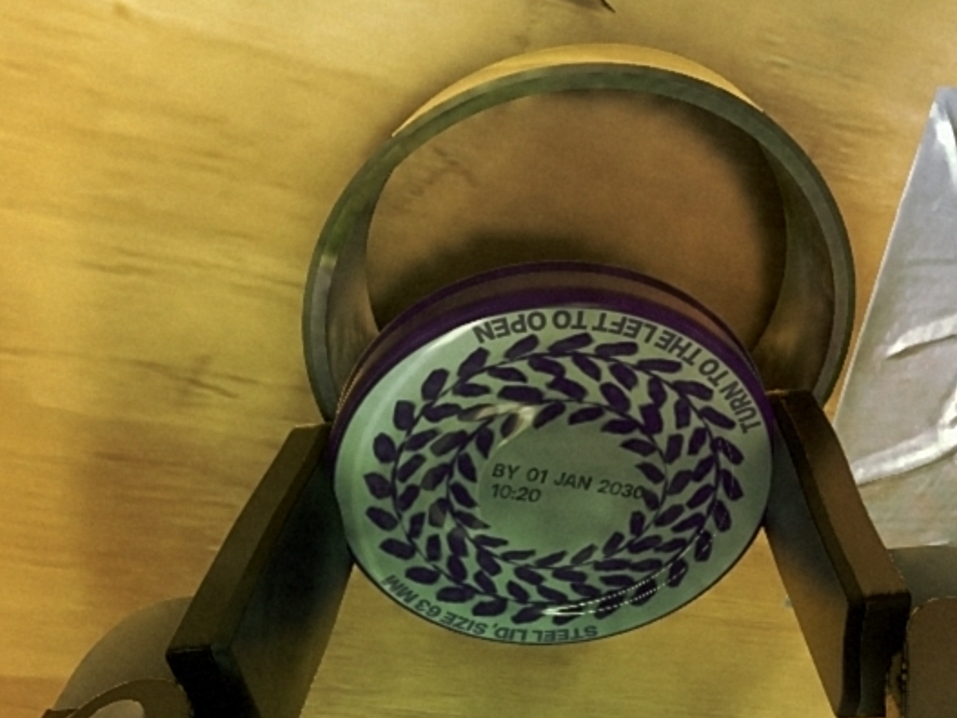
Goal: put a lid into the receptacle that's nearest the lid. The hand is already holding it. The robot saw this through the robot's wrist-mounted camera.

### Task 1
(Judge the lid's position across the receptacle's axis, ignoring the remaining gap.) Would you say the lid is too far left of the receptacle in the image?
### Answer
Yes

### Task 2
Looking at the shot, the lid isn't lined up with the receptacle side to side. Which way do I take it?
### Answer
Right

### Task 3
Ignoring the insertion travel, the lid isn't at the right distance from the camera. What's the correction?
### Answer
Bring it closer to the camera.

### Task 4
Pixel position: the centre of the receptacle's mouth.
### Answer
[585, 343]

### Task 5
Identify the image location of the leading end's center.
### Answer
[556, 450]

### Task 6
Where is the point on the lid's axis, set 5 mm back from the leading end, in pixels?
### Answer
[557, 474]

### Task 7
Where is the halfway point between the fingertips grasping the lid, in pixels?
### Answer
[555, 430]

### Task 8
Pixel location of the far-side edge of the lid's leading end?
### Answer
[570, 599]

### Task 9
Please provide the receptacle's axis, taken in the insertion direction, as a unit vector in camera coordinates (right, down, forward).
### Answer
[-0.08, -0.40, 0.91]

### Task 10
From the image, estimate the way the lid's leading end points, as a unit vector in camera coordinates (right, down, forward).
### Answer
[-0.08, -0.40, 0.91]

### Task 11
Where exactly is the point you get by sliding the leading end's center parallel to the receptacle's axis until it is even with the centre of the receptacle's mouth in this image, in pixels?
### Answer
[555, 435]
